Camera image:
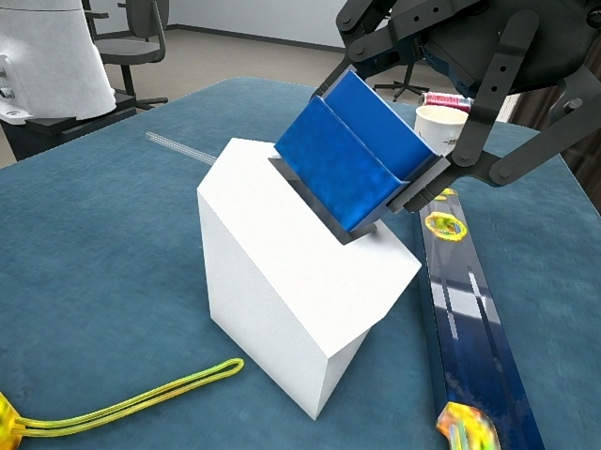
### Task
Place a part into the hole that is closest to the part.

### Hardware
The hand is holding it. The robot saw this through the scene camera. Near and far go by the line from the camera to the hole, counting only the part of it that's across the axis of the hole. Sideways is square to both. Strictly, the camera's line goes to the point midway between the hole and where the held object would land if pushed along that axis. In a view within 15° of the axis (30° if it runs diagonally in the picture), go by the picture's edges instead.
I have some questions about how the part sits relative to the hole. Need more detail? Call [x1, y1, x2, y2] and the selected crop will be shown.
[210, 100, 430, 320]
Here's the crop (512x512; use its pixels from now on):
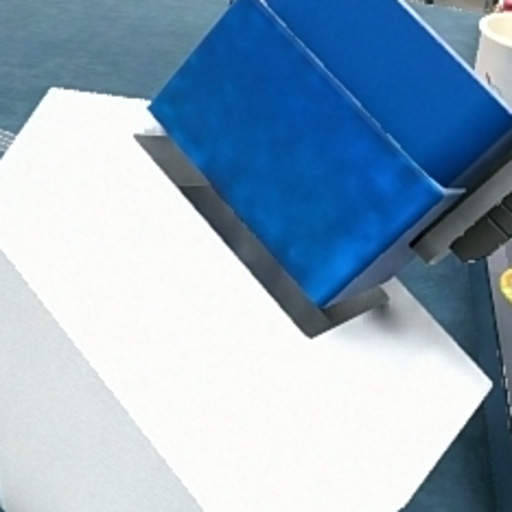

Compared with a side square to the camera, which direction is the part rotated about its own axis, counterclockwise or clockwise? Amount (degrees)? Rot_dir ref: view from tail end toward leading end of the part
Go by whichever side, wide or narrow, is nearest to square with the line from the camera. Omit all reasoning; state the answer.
clockwise, 15°

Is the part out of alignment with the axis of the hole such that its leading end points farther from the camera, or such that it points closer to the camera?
closer

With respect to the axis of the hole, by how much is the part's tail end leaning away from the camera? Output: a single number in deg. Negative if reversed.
+2

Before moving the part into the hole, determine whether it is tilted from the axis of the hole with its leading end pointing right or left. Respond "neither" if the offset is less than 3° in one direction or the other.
neither

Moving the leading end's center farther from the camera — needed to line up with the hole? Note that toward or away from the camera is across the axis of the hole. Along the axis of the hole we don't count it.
no
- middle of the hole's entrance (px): x=273, y=224
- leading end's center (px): x=279, y=202
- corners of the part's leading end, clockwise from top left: x=143, y=105, x=250, y=124, x=390, y=280, x=319, y=309
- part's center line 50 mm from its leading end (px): x=425, y=52
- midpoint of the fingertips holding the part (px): x=332, y=146
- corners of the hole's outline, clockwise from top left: x=129, y=133, x=248, y=141, x=391, y=299, x=308, y=340
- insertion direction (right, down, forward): [-0.62, 0.66, 0.44]
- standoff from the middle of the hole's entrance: 4 mm
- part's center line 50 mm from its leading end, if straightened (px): x=420, y=49
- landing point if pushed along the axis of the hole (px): x=268, y=213
